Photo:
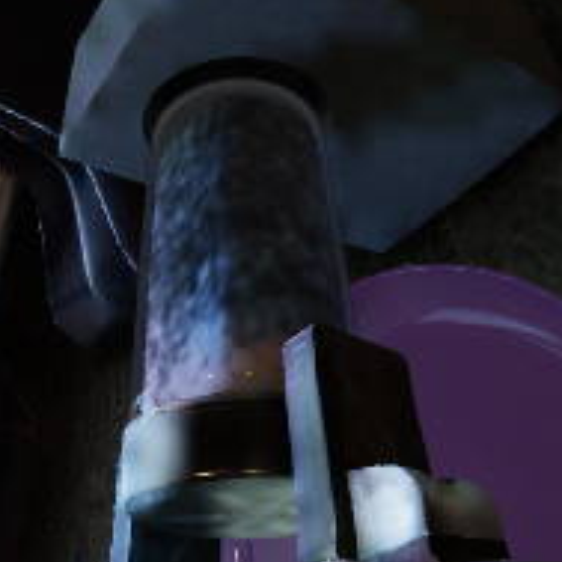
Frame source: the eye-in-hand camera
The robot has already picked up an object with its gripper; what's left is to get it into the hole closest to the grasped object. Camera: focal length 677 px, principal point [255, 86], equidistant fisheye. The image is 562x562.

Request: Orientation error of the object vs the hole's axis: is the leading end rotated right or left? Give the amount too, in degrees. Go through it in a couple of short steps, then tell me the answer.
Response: Leading end at [237, 139]
50 mm back along its center line: [244, 312]
If it were straight, that would be at [249, 323]
The difference has a component of 4.1 px left
At about 4.95 px/mm, that's 4.1 / 4.95 = 0.8 mm
Its back end leans asin(0.8 / 50) = 1° that way, so its leading end points right
So: right, 1°

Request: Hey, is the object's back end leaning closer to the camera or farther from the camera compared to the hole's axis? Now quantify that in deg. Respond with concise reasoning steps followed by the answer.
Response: If it were straight, the object would be seen about 50° from end-on
It's seen about 44° from end-on
Its back end leans 50 - 44 = 6° closer to the camera, so its leading end points farther from the camera
So: closer, 6°

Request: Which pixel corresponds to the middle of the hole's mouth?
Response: [237, 126]

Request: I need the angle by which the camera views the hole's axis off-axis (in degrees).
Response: 49°

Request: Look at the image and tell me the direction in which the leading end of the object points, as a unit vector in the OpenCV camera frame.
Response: [-0.05, -0.63, 0.77]

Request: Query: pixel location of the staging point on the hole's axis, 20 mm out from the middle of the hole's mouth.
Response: [242, 190]

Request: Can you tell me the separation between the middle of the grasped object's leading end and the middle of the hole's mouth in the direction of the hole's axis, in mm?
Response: 4.3 mm

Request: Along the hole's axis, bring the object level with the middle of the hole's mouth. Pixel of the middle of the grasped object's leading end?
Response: [236, 126]
